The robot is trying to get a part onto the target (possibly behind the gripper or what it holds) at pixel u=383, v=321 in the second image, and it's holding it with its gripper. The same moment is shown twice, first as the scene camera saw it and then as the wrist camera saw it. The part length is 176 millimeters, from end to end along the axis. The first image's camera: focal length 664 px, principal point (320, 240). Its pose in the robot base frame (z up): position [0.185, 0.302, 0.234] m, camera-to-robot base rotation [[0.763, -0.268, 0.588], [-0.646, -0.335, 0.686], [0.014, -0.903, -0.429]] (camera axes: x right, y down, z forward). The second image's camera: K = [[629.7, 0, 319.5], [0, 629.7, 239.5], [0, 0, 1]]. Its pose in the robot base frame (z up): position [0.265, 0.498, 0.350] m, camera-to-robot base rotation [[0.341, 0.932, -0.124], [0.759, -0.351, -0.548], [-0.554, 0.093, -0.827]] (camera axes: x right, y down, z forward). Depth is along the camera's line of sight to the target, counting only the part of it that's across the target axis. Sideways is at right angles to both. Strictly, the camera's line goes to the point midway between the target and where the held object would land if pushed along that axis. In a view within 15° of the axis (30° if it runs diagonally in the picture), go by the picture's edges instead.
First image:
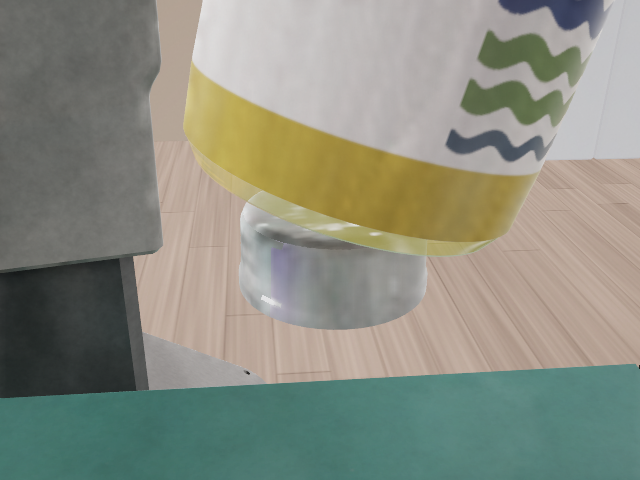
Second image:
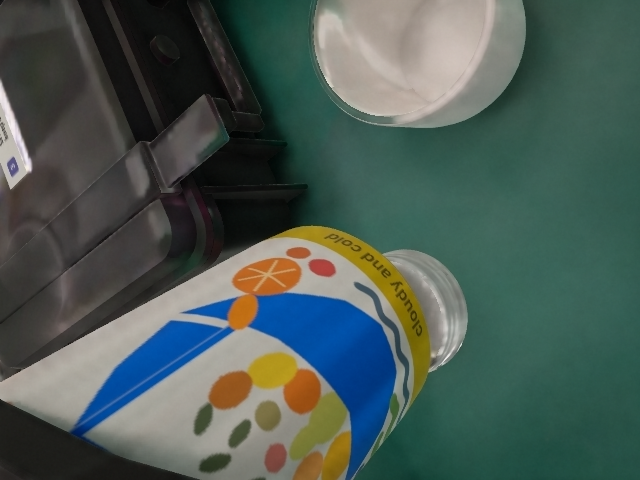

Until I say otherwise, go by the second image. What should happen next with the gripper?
Tilt the part's tail end 13 deg toward the top of the picture and 9 deg toward the viewer, pivoting on its leading end. Shift the part 6 mm toward the bottom of the picture and 8 mm toward the viewer. Then slide it straight on.
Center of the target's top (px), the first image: (334, 206)
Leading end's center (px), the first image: (344, 183)
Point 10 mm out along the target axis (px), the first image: (335, 161)
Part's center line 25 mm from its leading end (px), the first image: (385, 53)
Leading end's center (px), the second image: (340, 318)
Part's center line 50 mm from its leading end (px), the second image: (232, 409)
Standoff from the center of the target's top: 9 mm
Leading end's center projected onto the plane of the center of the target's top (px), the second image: (355, 313)
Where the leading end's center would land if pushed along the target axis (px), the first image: (343, 226)
